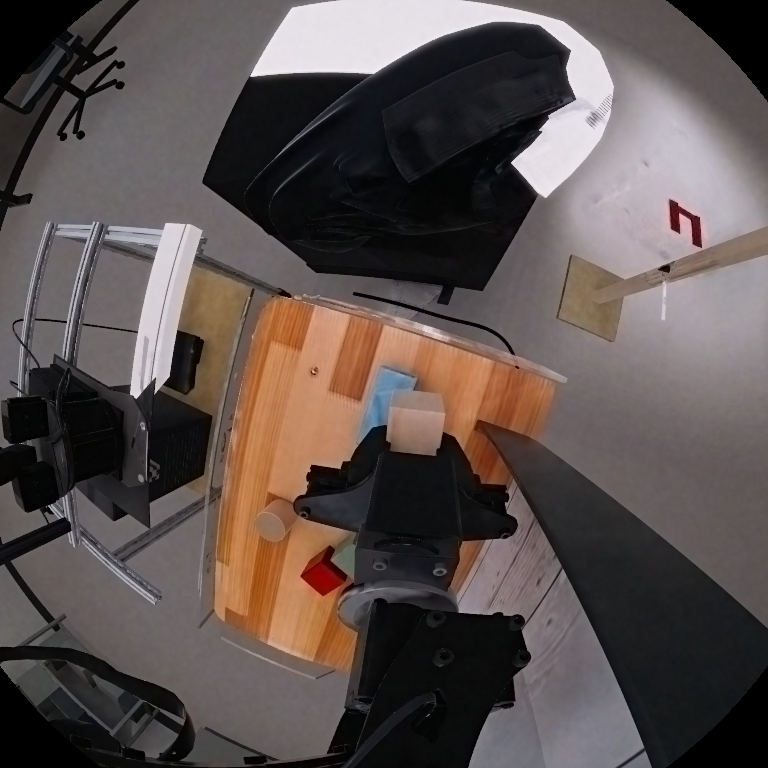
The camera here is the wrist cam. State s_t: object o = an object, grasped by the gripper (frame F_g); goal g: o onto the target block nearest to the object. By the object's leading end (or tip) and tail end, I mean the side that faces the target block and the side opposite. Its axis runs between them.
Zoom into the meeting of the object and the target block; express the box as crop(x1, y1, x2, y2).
crop(310, 350, 500, 540)
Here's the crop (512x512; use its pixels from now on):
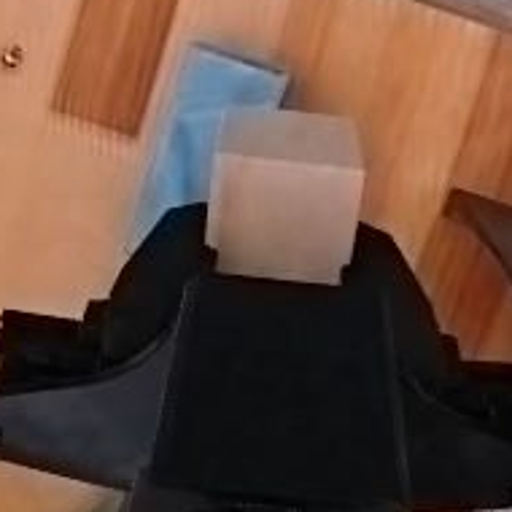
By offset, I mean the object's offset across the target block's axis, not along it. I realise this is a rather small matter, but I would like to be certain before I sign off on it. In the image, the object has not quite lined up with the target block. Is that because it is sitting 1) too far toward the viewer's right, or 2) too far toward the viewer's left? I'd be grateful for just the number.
1
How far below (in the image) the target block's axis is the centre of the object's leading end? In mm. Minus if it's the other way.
10.4
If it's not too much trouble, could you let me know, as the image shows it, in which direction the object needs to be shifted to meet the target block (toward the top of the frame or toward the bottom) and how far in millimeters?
Toward the top of the frame, 10.4 mm
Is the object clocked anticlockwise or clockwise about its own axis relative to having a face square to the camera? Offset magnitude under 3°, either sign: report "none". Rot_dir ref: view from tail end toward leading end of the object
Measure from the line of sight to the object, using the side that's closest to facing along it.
clockwise
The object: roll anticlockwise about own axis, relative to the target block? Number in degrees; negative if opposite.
11
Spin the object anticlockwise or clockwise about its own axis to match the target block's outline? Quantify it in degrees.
clockwise, 11°
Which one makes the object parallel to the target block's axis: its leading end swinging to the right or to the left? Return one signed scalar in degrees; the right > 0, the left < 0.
1
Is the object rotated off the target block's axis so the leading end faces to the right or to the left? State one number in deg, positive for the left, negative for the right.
1
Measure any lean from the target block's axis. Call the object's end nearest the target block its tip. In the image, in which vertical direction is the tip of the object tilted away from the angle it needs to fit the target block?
Up
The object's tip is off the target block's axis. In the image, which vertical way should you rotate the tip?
Down
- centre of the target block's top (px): (205, 167)
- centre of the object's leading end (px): (274, 231)
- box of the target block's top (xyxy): [120, 39, 295, 290]
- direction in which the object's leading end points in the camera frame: [0.11, -0.33, 0.94]
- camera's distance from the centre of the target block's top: 23.2 cm
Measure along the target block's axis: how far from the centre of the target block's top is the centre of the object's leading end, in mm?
Can't tell exactly when looking along the axis: roughly 21 to 45 mm. A side view would help.
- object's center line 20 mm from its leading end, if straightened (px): (271, 253)
